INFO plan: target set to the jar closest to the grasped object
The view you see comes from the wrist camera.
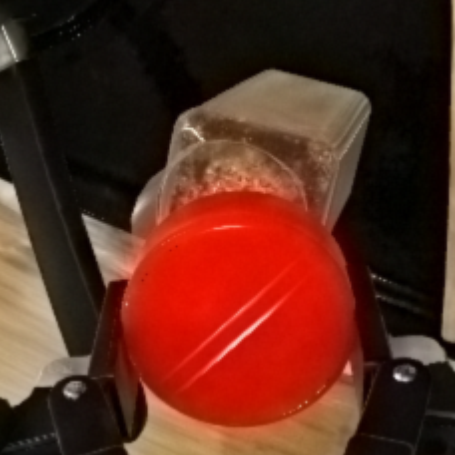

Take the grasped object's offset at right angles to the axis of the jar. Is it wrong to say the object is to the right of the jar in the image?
No

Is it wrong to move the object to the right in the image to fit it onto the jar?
Yes

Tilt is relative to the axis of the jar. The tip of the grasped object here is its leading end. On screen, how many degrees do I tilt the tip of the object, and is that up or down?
3°, up

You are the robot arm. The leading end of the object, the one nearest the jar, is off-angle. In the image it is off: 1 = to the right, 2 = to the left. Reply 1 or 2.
2

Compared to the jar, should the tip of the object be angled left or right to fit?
Right.

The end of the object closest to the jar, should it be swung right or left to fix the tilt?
It should be swung right.

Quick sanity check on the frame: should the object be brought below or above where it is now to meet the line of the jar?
Above

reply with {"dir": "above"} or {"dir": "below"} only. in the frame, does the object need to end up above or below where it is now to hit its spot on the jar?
{"dir": "above"}
